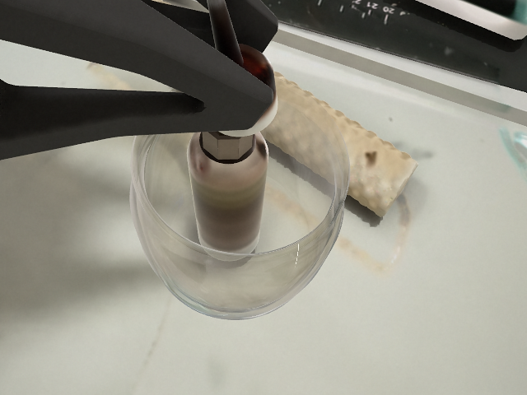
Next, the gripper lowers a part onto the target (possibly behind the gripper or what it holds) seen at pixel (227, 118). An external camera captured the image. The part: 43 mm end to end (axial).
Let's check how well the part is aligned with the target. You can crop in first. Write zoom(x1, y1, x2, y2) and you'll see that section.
zoom(110, 0, 320, 210)
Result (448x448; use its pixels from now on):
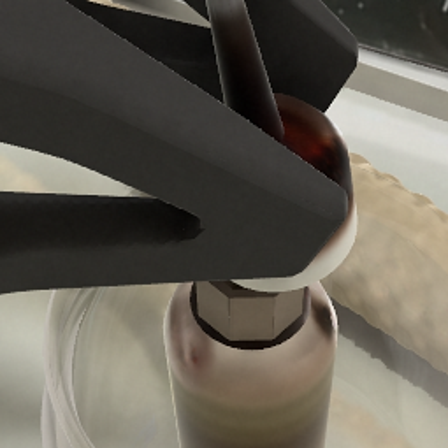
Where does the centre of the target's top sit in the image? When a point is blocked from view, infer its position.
[250, 252]
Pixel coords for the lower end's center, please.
[281, 231]
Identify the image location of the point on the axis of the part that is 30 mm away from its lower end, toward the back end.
[241, 66]
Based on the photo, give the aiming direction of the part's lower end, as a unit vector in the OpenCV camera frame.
[0.11, 0.44, 0.89]
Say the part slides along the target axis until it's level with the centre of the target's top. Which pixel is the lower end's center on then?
[279, 255]
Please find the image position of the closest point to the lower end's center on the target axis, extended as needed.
[250, 229]
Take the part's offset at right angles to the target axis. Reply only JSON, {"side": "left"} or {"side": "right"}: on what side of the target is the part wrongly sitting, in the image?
{"side": "right"}
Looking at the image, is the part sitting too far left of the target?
No
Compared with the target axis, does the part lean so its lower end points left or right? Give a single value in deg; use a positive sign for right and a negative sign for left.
10
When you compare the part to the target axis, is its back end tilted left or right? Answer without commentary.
Left
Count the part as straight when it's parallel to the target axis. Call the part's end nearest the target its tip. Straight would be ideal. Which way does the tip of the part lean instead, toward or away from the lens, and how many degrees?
Away from the lens, 3°
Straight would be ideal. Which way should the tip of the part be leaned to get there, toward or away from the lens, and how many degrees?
Toward the lens, 3°
